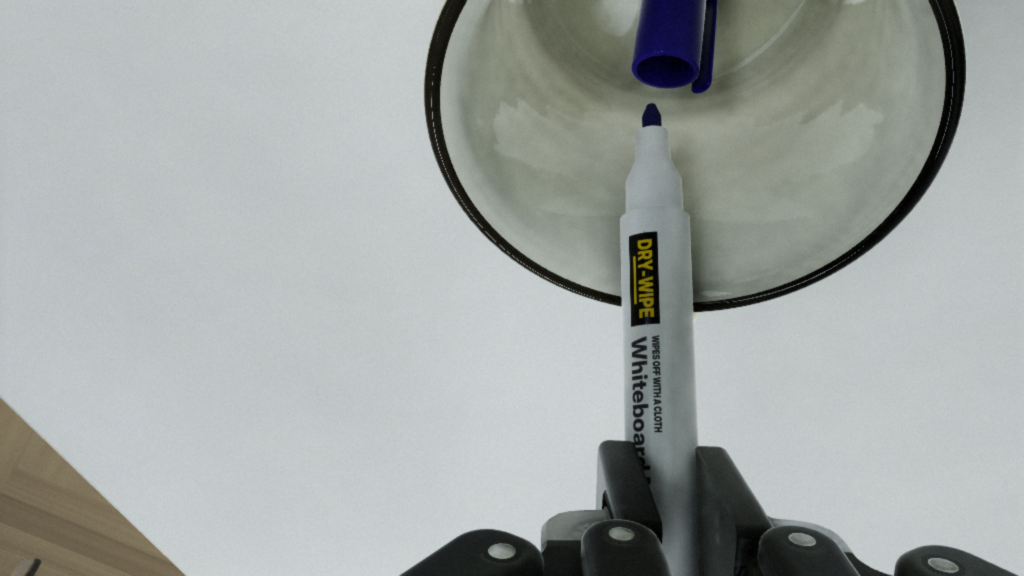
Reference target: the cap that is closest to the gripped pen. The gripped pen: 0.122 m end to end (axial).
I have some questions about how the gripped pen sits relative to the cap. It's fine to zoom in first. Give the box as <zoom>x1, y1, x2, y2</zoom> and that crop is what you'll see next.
<zoom>560, 40, 760, 240</zoom>
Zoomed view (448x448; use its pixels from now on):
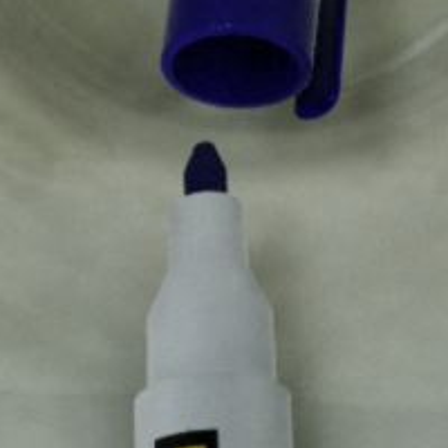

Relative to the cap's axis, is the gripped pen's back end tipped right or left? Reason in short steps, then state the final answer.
Leading end at (204, 142)
30 mm back along its center line: (212, 415)
If it were straight, that would be at (171, 413)
The difference has a component of 41.5 px right
At about 10.28 px/mm, that's 41.5 / 10.28 = 4.0 mm
Its back end leans asin(4.0 / 30) = 8° that way, so its leading end points left
Final answer: Right
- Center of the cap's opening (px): (235, 70)
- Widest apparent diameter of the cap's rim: 129 px
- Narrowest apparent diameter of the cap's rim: 69 px
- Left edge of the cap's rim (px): (171, 65)
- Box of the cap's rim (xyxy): [171, 34, 299, 103]
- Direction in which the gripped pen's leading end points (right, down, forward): [0.02, -0.96, 0.28]
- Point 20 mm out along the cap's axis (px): (214, 244)
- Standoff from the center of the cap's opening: 8.4 mm
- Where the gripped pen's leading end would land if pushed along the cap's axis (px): (213, 70)
